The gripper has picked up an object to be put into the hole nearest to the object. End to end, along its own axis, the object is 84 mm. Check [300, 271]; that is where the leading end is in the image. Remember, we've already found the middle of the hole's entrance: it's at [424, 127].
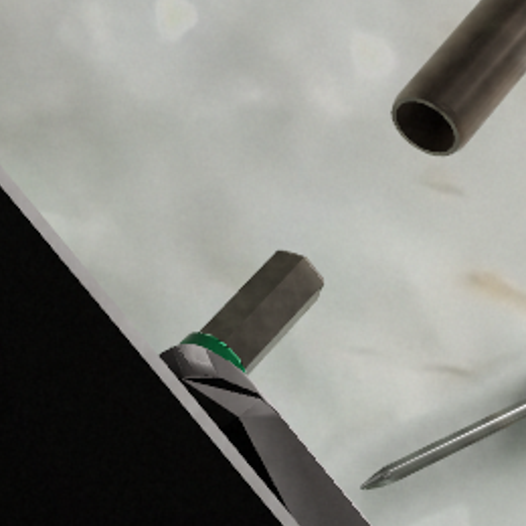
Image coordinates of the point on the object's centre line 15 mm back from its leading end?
[234, 341]
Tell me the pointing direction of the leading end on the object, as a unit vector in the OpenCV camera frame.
[0.67, -0.64, 0.36]
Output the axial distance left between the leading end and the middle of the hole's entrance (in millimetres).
31.1 mm
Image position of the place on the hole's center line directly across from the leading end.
[299, 272]
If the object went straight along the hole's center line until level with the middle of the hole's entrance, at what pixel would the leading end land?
[426, 125]
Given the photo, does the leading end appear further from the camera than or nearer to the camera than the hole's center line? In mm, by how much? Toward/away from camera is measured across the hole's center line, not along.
nearer, 0.5 mm
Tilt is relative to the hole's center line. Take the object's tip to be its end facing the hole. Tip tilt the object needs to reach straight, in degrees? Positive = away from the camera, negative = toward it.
-5°
